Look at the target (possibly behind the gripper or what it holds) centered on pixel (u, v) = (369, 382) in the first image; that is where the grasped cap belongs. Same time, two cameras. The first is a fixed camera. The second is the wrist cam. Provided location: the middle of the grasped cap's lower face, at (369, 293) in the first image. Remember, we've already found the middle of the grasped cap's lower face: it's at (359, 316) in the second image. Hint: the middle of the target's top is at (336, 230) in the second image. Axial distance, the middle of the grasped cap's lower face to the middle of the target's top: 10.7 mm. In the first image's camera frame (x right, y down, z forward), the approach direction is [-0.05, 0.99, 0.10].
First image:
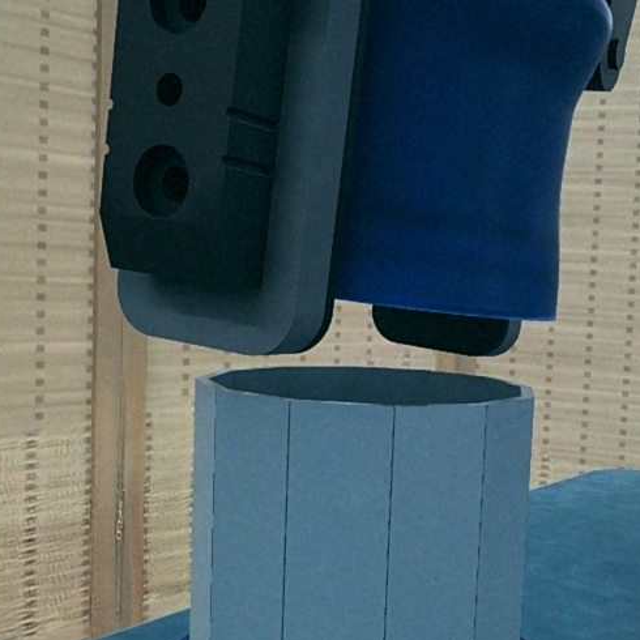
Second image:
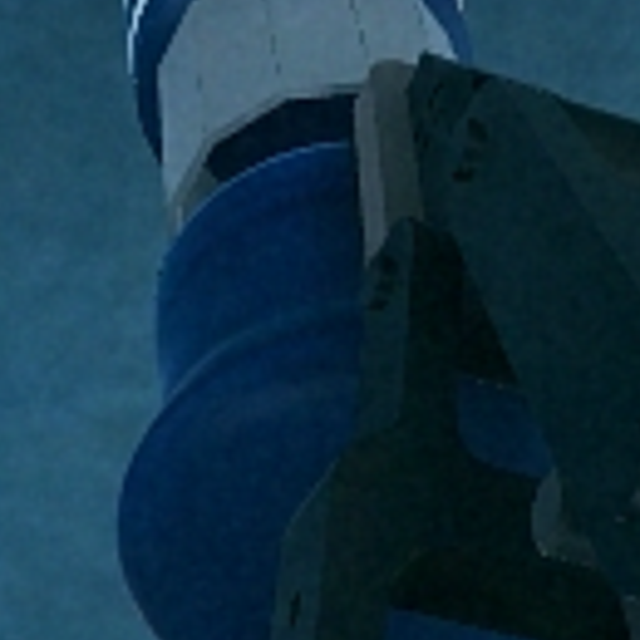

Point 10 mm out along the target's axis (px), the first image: (372, 299)
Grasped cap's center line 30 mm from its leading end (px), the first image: (399, 47)
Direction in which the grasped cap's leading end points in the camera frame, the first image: [-0.13, 0.98, 0.12]
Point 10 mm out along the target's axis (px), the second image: (347, 280)
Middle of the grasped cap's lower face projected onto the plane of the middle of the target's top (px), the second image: (347, 262)
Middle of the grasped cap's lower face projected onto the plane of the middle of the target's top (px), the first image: (365, 377)
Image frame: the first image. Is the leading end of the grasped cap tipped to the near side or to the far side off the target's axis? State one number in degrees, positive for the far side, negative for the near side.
+2
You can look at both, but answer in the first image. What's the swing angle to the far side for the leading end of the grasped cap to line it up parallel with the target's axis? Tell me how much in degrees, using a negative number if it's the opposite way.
-2
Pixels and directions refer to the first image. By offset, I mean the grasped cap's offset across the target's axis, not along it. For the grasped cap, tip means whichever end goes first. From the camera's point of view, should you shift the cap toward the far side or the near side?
The near side
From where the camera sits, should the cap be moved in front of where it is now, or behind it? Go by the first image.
in front
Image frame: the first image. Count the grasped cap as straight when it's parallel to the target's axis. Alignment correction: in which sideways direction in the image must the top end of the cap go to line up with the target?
Left
